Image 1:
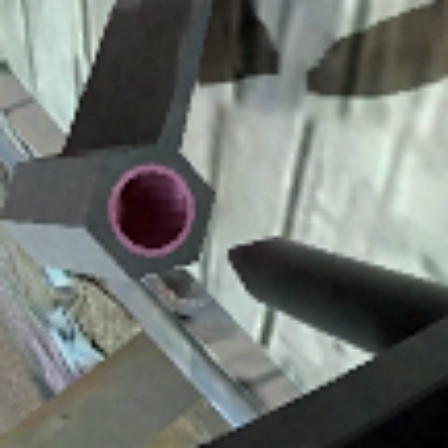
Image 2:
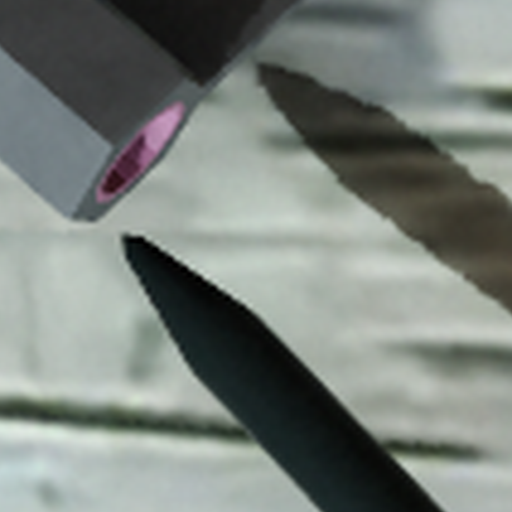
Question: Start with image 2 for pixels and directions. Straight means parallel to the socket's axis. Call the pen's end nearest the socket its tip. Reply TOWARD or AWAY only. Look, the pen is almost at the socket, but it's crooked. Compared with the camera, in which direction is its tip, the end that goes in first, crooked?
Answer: AWAY
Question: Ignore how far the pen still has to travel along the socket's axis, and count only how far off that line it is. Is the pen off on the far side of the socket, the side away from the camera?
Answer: Yes
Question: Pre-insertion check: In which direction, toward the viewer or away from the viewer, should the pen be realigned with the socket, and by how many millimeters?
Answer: Toward the viewer, 9 mm
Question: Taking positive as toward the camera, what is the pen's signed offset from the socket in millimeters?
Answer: -9 mm
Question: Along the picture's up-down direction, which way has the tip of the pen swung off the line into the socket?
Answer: Upward
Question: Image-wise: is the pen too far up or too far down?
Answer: Too far down
